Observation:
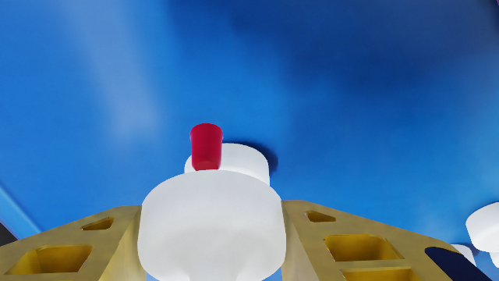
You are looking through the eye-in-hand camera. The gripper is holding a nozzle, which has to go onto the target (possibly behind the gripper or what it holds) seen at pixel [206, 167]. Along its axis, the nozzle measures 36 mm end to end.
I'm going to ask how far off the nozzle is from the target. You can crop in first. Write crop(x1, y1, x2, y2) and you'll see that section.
crop(90, 41, 330, 281)
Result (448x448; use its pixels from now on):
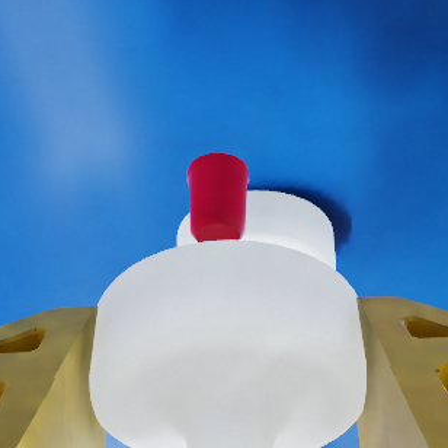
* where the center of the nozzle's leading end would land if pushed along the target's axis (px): [229, 238]
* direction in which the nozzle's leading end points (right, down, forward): [-0.05, -0.73, 0.68]
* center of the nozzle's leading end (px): [230, 324]
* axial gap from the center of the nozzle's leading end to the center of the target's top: 13 mm
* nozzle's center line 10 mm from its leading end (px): [230, 397]
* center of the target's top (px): [217, 236]

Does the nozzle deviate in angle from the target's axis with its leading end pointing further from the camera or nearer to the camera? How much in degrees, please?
6° further

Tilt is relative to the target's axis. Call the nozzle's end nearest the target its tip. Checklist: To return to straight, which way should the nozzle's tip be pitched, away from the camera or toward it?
The tip should be pitched 6° toward the camera.

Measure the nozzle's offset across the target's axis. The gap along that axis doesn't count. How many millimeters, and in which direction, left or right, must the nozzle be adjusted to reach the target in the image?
2 mm, left
